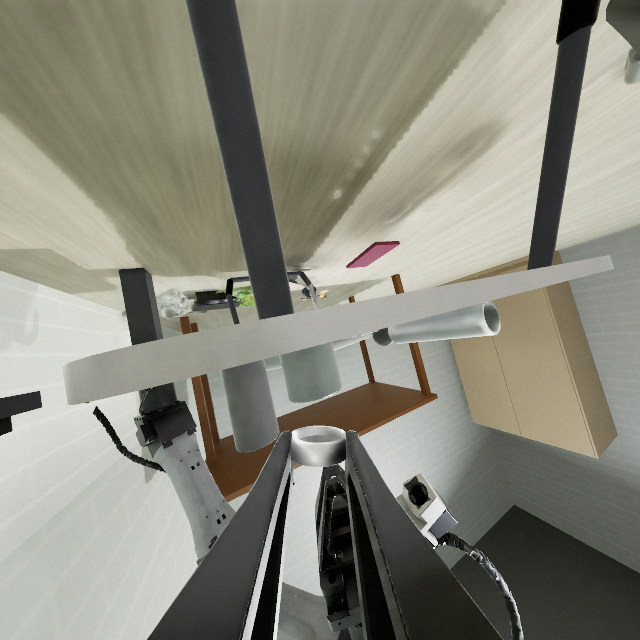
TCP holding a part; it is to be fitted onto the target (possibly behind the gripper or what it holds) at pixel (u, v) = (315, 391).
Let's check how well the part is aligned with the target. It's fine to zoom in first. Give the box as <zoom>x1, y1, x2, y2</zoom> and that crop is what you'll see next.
<zoom>230, 360, 370, 500</zoom>
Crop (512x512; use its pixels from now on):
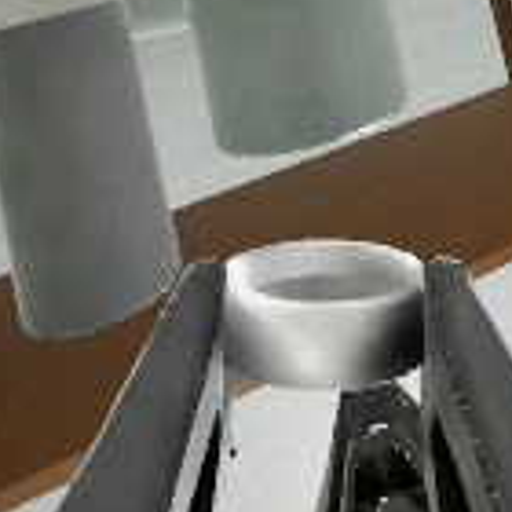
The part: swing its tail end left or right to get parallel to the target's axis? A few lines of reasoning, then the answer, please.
Leading end at (324, 269)
10 mm back along its center line: (324, 360)
If it were straight, that would be at (343, 351)
The difference has a component of 20.0 px left
At about 8.32 px/mm, that's 20.0 / 8.32 = 2.4 mm
Its tail end leans asin(2.4 / 10) = 14° that way, so its leading end points right
Answer: right
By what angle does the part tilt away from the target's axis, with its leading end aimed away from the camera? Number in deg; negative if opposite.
8
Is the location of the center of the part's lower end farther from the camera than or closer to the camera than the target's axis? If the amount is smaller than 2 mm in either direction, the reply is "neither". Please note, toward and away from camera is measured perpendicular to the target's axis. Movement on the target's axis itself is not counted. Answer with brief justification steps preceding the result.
Leading end at (324, 269), target at (313, 116)
Gap along the axis ≈ 17.4 mm
Pushed straight on, it lands at (292, 129)
Its miss has a component of 7.1 px closer to the camera
Scale that way ≈ 2.14 px/mm
Offset = 7.1 / 2.14 = 3.3 mm
Answer: closer
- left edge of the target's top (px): (214, 143)
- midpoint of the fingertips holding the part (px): (324, 295)
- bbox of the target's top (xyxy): [214, 83, 411, 157]
